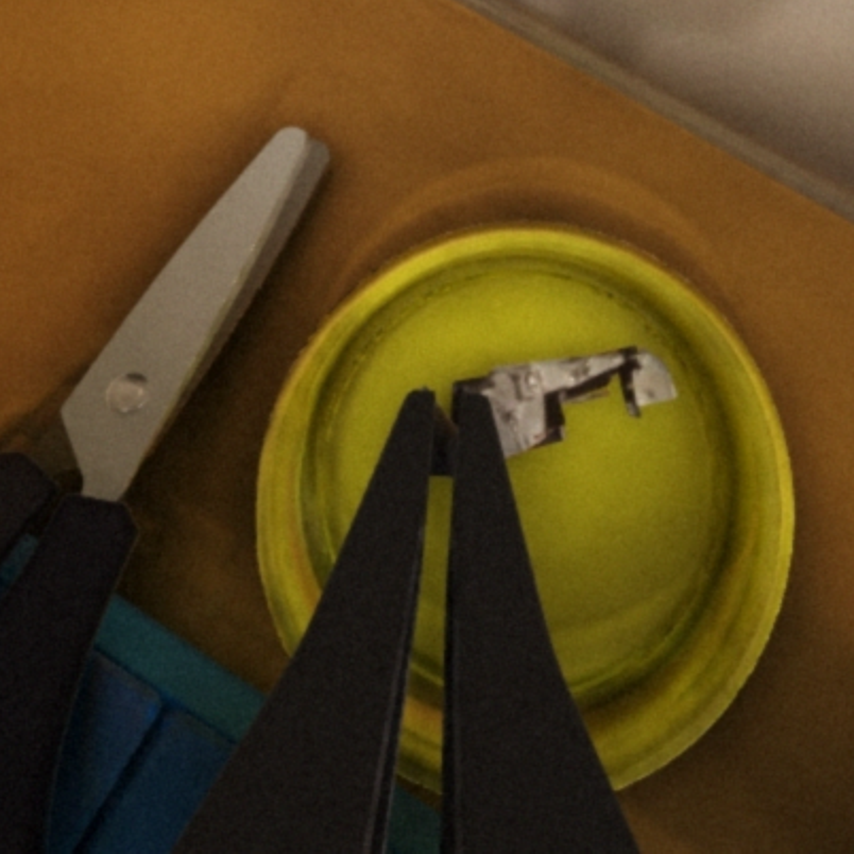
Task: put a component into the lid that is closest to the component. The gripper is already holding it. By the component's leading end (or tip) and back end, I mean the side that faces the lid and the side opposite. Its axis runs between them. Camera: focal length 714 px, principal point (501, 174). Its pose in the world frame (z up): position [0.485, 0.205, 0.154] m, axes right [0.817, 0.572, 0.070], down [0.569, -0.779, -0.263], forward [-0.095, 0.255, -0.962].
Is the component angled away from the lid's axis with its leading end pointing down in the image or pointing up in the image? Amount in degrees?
Can't tell exactly from this view: somewhere between 28 degrees up and 21 degrees down. I'd look again from closer, or from another side.
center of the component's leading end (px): (433, 420)
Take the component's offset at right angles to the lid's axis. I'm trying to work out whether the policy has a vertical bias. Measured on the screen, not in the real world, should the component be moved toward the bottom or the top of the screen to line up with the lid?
Bottom
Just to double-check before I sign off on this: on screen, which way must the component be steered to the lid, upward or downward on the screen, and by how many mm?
Downward, 8.5 mm
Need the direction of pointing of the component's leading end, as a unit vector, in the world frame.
[0.01, -0.01, -1.00]
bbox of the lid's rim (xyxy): [269, 235, 779, 789]
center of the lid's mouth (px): (531, 485)
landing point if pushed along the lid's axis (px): (433, 419)
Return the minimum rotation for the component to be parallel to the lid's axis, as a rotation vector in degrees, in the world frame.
[0, 1, 0]
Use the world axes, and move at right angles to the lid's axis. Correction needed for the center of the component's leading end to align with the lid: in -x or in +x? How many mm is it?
+x, 15.9 mm
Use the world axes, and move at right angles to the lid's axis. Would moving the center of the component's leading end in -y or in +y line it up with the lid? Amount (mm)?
+y, 0.7 mm
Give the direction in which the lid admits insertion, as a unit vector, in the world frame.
[0.00, 0.00, -1.00]
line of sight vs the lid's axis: 10 degrees
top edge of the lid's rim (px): (528, 232)
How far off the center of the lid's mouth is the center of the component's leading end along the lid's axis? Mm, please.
Hard to tell when looking along the axis: probably 0 to 3 mm. A side view would help.
